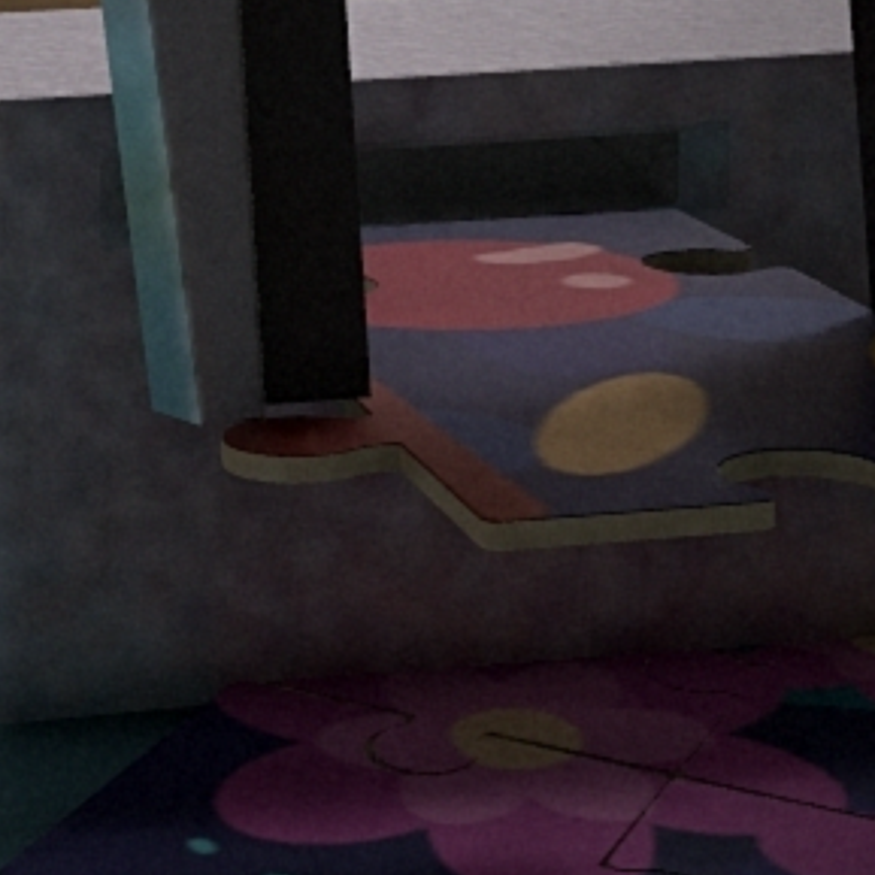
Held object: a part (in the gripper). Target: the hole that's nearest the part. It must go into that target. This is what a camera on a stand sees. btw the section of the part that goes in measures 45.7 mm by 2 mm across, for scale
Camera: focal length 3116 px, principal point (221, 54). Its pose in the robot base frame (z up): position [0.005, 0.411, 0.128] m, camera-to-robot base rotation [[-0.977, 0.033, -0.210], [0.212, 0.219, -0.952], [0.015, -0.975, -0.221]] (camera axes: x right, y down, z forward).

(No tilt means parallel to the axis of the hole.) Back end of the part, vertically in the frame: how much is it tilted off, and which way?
5°, up
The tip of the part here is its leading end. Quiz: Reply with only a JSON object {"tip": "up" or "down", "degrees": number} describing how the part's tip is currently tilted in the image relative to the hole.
{"tip": "down", "degrees": 5}
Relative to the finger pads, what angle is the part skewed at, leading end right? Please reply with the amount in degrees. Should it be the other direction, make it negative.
-2
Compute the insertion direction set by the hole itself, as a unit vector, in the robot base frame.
[-0.01, -1.00, 0.00]
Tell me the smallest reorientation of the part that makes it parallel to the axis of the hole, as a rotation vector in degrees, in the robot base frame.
[-5, 0, -1]
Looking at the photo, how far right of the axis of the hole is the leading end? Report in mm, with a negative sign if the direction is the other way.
-2.8
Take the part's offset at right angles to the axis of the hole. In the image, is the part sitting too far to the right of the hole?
No
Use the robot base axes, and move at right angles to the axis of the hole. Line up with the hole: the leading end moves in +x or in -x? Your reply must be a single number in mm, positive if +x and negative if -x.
-2.8
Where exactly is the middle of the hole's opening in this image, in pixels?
(421, 184)
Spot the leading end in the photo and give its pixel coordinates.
(435, 233)
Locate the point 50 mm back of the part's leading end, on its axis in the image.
(626, 363)
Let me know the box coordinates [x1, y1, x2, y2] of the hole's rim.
[154, 131, 679, 239]
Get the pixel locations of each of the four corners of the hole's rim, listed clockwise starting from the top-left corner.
(154, 163), (679, 131), (677, 204), (155, 239)
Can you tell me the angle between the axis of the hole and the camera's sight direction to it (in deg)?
22°
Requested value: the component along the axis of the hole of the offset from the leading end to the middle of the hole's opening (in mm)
15.3 mm
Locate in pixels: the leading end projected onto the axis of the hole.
(466, 228)
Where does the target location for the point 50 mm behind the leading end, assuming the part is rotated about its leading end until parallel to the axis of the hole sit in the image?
(618, 418)
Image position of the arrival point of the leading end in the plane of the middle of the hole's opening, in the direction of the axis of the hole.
(392, 188)
